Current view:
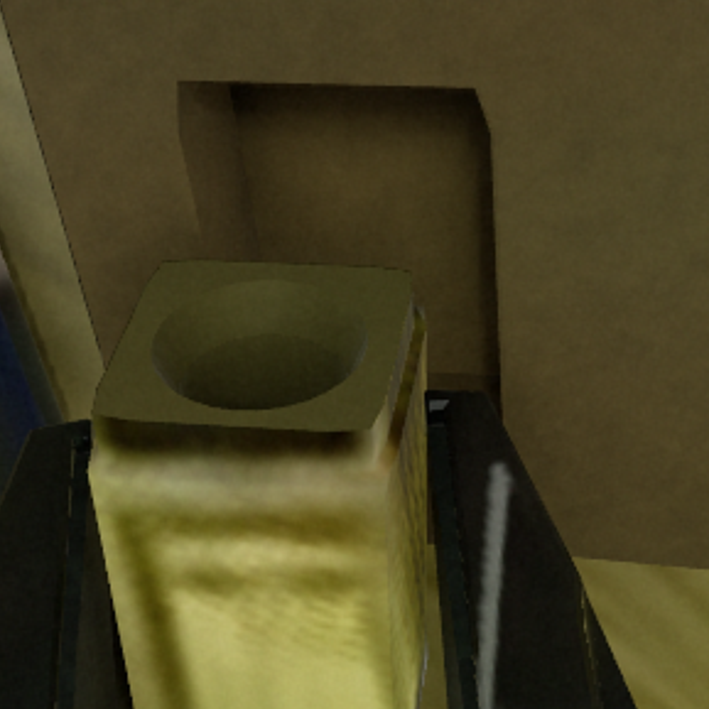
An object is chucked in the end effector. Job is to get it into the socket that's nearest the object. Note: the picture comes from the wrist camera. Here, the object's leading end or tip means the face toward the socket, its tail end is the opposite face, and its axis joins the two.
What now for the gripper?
Tilt the object's tail end 8 degrees farther from the camera, pivoting on its leading end. Roll it 2 degrees counterclockwise, as seen from its tail end. Move the object 11.1 mm closer to the camera. Then slide it straight in.

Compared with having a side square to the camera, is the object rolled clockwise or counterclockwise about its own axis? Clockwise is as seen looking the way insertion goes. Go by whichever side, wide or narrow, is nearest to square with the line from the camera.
Counterclockwise
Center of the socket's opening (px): (353,297)
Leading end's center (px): (304,457)
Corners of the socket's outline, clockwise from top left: (167,80), (487,88), (511,480), (249,458)
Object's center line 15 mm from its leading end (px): (271,585)
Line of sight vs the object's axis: 42 degrees
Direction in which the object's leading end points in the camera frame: [0.16, -0.60, 0.79]
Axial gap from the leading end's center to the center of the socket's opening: 8.7 mm
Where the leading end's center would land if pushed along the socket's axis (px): (326,383)
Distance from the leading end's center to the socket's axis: 11.1 mm
